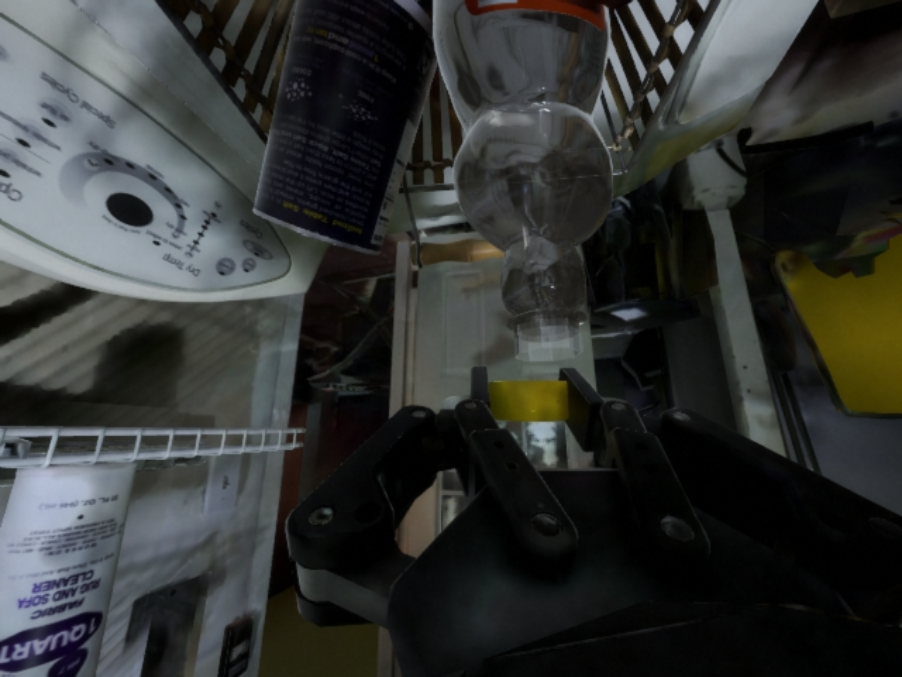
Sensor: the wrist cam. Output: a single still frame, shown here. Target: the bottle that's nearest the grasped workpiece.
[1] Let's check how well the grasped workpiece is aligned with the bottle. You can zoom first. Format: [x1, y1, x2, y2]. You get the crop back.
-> [430, 280, 590, 440]
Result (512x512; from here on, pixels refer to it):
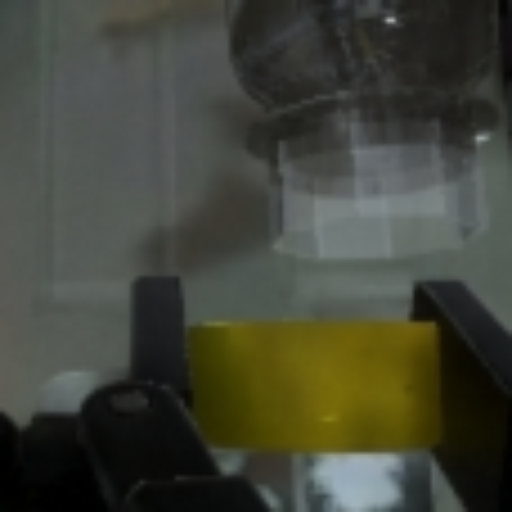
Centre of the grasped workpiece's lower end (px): (309, 325)
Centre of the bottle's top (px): (376, 240)
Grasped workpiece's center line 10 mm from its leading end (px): (311, 398)
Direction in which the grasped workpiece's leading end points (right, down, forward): [0.00, -0.99, 0.16]
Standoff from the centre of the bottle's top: 11 mm
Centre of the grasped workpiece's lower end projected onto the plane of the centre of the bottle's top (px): (304, 250)
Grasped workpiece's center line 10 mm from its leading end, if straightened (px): (313, 398)
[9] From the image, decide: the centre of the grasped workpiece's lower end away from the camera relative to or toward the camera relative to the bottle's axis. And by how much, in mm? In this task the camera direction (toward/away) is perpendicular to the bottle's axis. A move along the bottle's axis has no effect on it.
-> Unclear from this view: somewhere between 2 mm away and 14 mm away. A closer look or another angle would help.
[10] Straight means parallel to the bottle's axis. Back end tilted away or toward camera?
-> away
